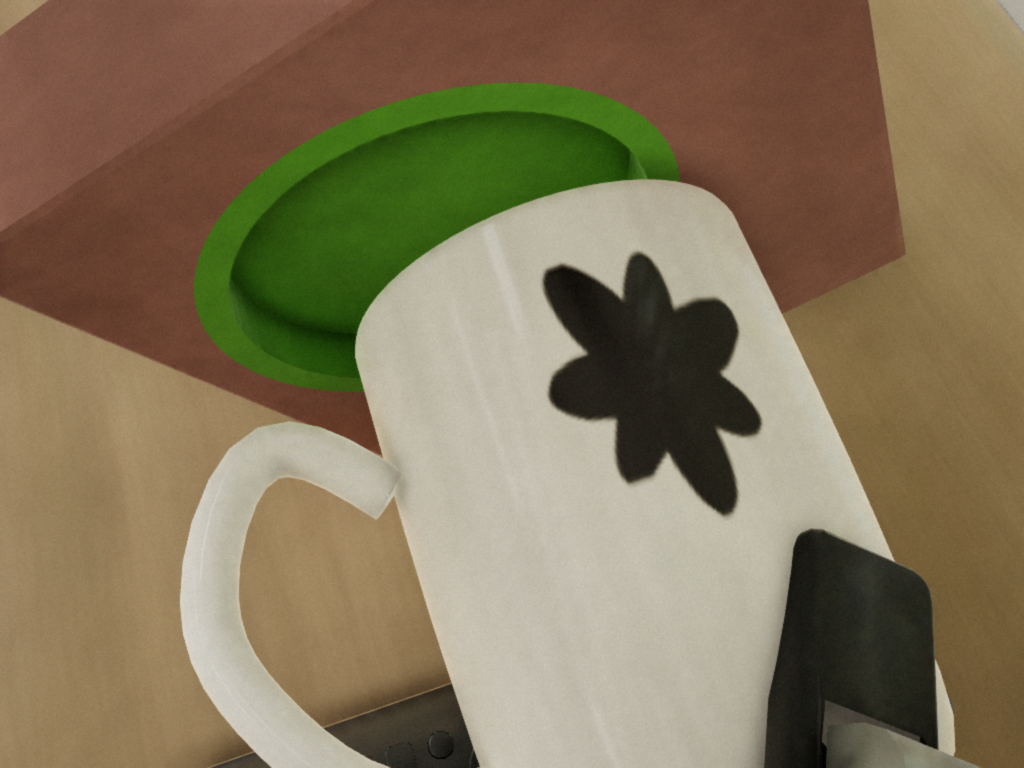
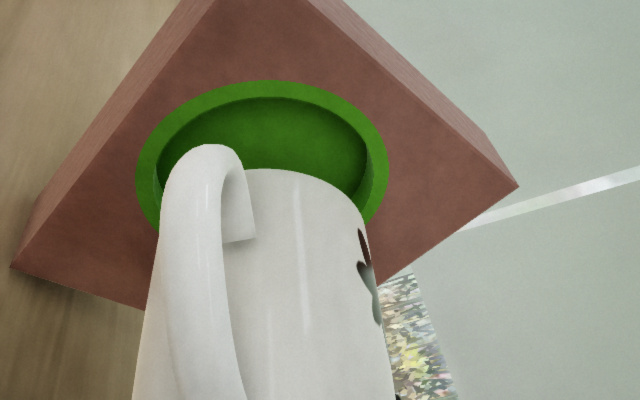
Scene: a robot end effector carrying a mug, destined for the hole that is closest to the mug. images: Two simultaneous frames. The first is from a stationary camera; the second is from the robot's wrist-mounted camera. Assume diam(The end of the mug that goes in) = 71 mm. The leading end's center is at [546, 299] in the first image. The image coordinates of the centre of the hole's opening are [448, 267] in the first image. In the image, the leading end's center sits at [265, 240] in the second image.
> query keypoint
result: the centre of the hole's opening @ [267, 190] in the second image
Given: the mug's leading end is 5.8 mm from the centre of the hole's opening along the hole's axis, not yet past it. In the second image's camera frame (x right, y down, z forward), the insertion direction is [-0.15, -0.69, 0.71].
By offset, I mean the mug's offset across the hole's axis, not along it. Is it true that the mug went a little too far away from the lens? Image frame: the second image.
Yes

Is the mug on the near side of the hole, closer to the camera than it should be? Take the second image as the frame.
No

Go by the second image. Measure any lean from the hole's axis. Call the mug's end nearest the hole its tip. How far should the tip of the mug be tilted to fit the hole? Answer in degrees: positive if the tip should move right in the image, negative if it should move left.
-4°

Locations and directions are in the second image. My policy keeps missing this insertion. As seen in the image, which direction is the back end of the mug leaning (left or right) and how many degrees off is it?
Left, 4 degrees

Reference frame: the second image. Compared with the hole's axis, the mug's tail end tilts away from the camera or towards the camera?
Away

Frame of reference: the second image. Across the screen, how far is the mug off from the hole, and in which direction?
2.4 mm to the left

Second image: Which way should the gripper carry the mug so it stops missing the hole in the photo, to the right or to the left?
It should carry it to the right.
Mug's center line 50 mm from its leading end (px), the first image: [646, 563]
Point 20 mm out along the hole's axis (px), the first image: [480, 366]
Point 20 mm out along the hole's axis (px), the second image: [271, 234]
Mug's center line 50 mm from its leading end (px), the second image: [266, 377]
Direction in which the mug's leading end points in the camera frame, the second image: [-0.08, -0.73, 0.68]
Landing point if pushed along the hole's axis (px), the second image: [263, 227]
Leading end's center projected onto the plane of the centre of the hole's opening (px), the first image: [536, 273]

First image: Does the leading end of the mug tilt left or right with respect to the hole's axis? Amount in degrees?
Left, 1°

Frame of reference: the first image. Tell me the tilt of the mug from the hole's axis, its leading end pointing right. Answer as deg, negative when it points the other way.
-1
